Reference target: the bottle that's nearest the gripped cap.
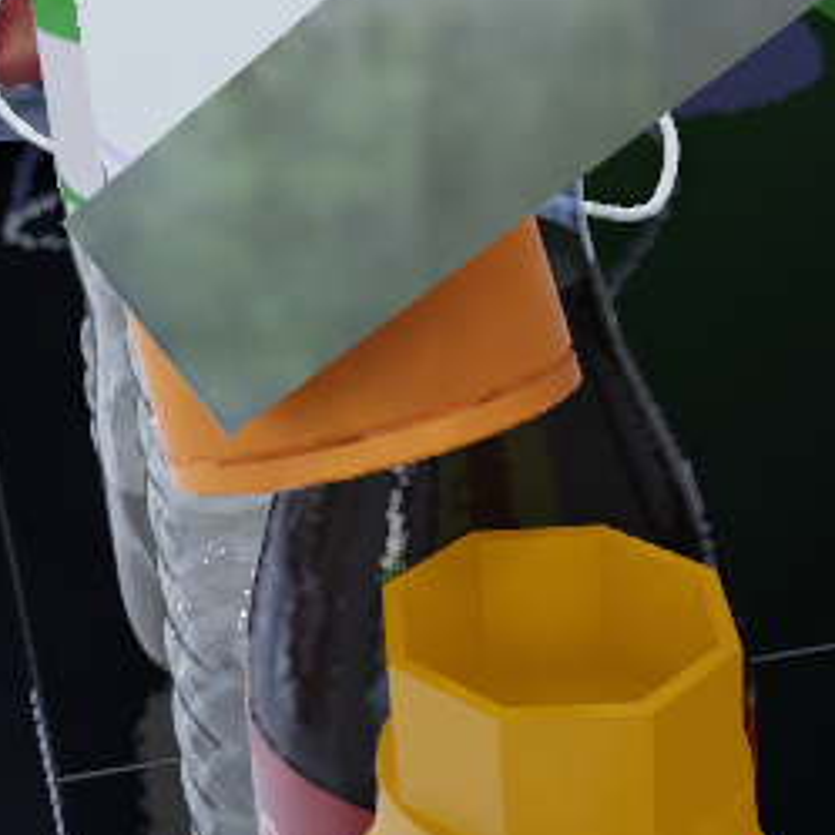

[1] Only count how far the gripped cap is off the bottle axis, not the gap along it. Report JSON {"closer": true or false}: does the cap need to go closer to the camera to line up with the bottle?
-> {"closer": true}

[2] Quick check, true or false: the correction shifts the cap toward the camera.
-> True

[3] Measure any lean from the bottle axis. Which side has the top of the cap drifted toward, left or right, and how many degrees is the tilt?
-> Left, 11.8°

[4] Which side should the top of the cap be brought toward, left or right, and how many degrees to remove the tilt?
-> Right, 11.8°

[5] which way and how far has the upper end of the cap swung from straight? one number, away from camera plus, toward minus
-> +18.6°

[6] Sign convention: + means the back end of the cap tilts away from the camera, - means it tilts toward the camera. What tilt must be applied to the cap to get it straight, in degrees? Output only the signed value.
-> -18.6

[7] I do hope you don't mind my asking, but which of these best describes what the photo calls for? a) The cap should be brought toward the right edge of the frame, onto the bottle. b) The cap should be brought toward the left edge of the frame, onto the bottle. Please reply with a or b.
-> a

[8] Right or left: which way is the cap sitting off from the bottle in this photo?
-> left
